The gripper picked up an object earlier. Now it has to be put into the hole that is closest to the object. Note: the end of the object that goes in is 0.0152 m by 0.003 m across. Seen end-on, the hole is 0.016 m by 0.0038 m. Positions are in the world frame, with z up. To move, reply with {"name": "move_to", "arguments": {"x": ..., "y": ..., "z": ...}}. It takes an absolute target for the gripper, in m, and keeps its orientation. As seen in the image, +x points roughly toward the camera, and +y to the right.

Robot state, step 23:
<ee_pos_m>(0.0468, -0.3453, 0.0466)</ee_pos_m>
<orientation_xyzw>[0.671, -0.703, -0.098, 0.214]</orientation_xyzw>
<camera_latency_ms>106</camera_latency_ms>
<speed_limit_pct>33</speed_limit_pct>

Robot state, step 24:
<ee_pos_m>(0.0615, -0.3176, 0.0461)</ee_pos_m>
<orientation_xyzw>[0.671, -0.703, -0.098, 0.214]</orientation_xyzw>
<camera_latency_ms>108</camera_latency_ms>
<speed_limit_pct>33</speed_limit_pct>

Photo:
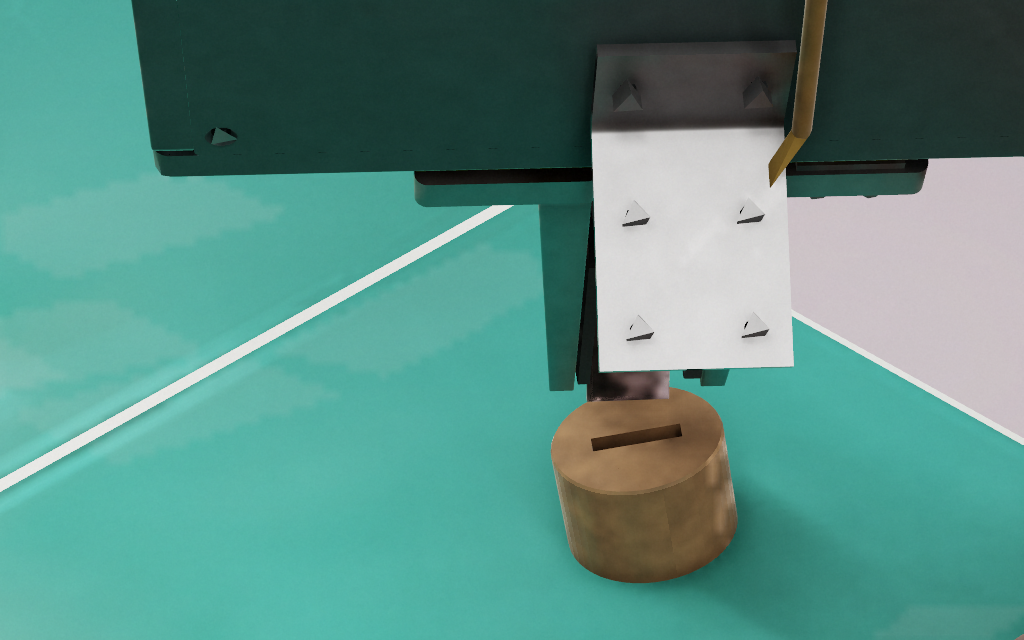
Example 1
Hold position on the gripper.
{"name": "move_to", "arguments": {"x": 0.0615, "y": -0.3176, "z": 0.0461}}
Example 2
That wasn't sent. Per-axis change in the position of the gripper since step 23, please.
(0.0147, 0.0277, -0.0005)
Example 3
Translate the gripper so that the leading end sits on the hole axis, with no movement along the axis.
{"name": "move_to", "arguments": {"x": 0.0667, "y": -0.3172, "z": 0.0461}}
